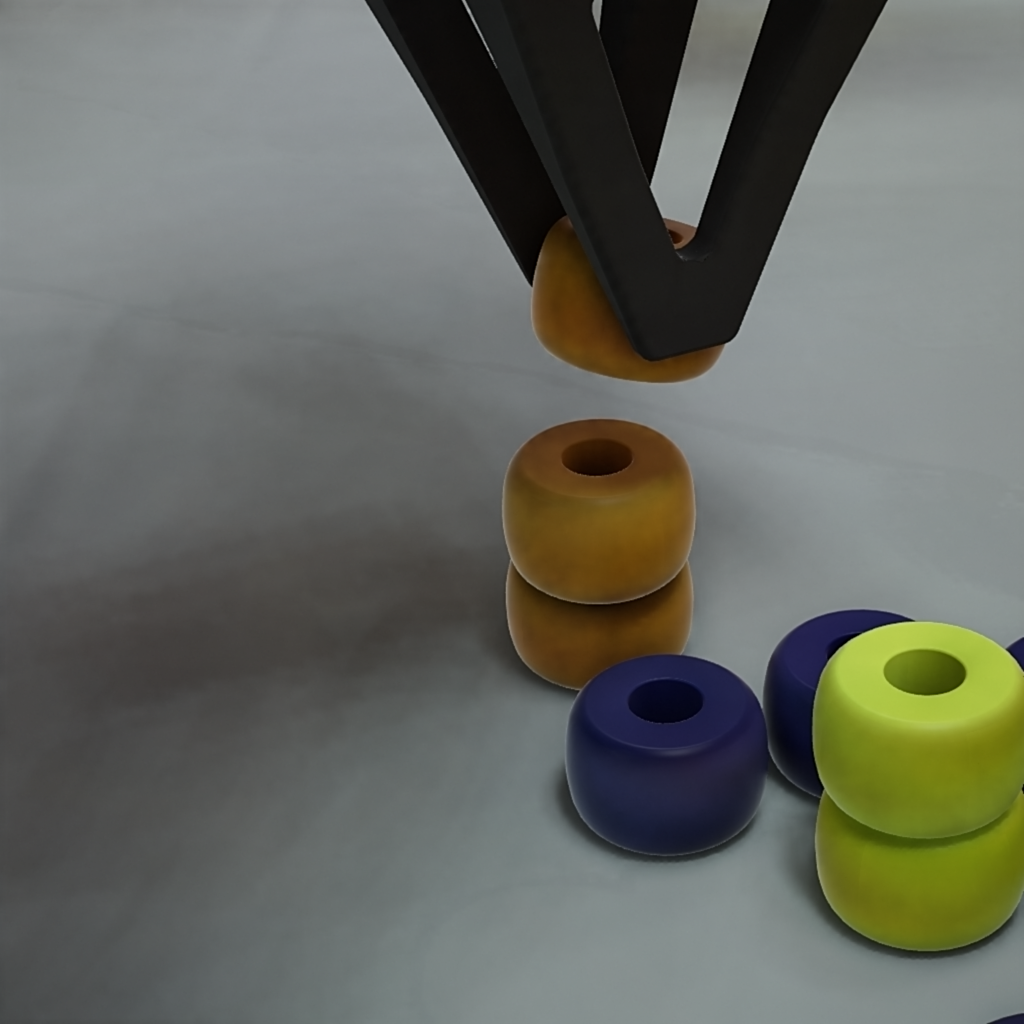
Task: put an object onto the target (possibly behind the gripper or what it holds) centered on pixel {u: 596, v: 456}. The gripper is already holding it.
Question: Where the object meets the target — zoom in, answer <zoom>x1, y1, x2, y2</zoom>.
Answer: <zoom>420, 190, 830, 600</zoom>
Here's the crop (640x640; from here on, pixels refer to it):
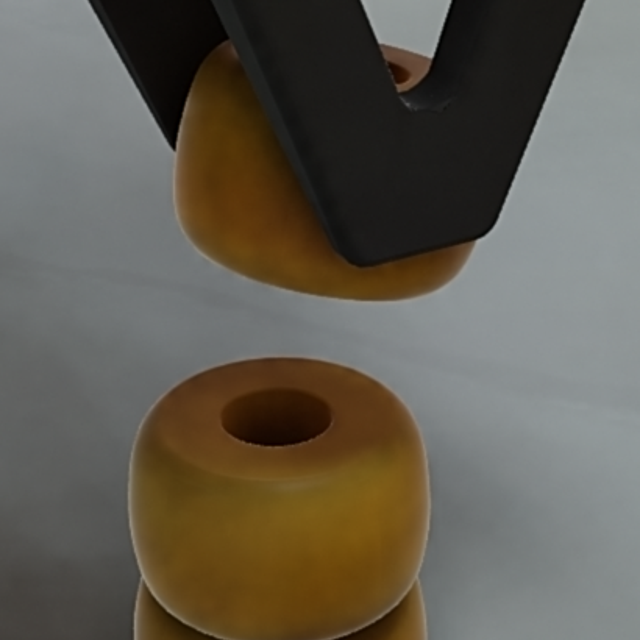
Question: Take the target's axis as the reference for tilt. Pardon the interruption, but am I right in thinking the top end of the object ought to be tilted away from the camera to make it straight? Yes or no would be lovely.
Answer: No
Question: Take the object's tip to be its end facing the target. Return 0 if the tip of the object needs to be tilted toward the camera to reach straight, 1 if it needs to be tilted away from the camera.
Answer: 1
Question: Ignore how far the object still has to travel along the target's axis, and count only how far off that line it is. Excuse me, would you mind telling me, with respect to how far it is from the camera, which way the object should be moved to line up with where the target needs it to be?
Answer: Farther from the camera
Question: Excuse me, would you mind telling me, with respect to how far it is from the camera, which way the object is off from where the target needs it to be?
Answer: Too near the camera
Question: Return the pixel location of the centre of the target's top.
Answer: (276, 416)
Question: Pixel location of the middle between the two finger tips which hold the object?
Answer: (331, 195)
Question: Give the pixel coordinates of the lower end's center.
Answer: (316, 260)
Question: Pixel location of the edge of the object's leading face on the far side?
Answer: (308, 220)
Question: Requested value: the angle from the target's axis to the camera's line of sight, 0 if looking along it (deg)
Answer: 59 degrees
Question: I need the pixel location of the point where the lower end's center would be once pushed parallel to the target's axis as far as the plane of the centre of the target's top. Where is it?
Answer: (320, 435)
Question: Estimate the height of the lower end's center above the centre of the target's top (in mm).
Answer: 18.6 mm
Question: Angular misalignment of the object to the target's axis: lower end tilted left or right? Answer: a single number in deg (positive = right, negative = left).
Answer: -12
